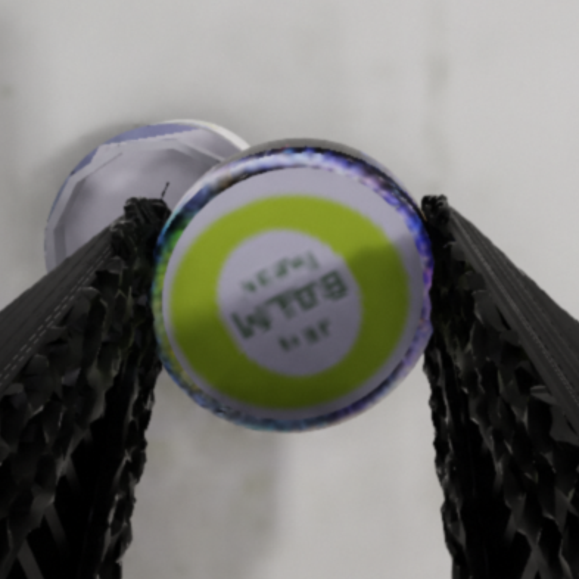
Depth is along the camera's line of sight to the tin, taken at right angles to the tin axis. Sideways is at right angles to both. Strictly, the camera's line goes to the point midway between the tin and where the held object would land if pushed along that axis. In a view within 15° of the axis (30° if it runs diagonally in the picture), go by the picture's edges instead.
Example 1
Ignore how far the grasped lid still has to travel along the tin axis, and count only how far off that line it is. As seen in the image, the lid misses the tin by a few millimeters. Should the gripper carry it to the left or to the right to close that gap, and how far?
To the left, 21.5 mm

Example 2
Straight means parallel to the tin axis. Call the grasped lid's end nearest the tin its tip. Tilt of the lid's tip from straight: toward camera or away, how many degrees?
Toward, 7°

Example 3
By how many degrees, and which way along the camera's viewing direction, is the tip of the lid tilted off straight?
7° toward the camera
